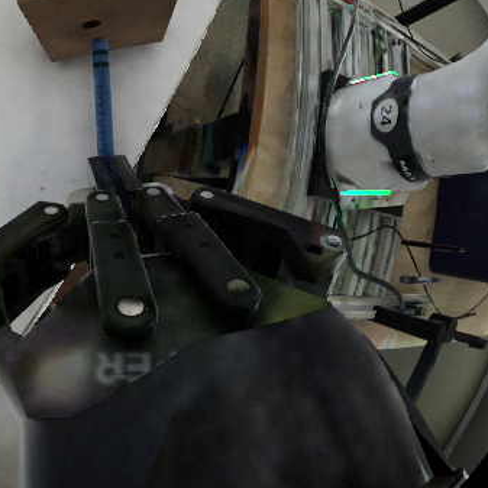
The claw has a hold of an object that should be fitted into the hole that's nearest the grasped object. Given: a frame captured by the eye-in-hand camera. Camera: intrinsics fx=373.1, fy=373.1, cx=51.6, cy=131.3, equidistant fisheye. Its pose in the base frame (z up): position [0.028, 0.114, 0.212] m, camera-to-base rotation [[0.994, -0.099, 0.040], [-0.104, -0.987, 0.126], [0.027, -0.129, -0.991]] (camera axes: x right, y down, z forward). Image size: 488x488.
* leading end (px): (99, 39)
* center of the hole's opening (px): (91, 24)
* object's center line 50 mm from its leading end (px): (105, 144)
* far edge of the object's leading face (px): (99, 41)
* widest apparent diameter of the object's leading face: 15 px
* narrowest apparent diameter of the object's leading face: 4 px
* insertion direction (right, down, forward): [-0.17, -0.98, 0.12]
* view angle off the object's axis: 74°
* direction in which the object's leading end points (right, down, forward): [-0.04, -1.00, 0.04]
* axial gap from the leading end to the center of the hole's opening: 5 mm
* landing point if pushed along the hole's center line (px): (97, 29)
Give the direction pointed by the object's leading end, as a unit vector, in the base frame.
[0.06, 0.99, 0.09]
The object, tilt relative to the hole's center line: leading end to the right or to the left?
right
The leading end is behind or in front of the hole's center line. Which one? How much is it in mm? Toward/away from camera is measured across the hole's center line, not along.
behind, 8 mm
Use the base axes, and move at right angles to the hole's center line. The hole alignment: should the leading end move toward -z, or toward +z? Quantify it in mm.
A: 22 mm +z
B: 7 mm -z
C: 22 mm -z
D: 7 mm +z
D
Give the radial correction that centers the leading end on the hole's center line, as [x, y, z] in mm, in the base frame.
[-3.7, -0.2, 7.2]
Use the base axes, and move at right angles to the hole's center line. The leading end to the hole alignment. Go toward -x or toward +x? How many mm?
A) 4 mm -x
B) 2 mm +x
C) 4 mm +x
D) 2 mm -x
A
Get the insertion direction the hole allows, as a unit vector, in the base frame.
[-0.06, 1.00, 0.00]
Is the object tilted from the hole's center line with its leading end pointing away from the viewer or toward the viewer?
toward
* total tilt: 9°
